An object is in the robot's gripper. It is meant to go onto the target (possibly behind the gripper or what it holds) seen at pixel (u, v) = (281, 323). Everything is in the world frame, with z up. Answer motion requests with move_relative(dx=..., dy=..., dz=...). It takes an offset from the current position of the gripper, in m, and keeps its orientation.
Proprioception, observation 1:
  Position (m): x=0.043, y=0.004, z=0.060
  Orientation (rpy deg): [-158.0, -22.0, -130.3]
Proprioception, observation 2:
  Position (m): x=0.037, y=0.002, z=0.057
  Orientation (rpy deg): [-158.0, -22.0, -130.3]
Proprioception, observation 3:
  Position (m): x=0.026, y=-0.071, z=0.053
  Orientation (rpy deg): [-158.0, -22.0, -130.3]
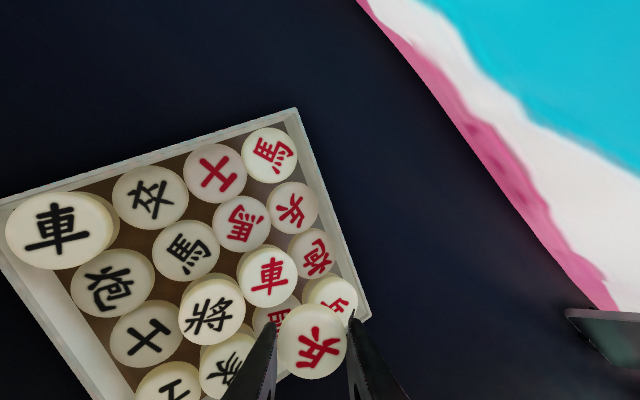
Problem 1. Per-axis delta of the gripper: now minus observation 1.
x=-0.017, y=-0.075, z=-0.007
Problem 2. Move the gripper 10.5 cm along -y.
move_relative(dx=0.000, dy=-0.105, dz=0.000)
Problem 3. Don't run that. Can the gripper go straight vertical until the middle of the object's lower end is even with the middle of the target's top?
move_relative(dx=0.000, dy=0.000, dz=-0.029)
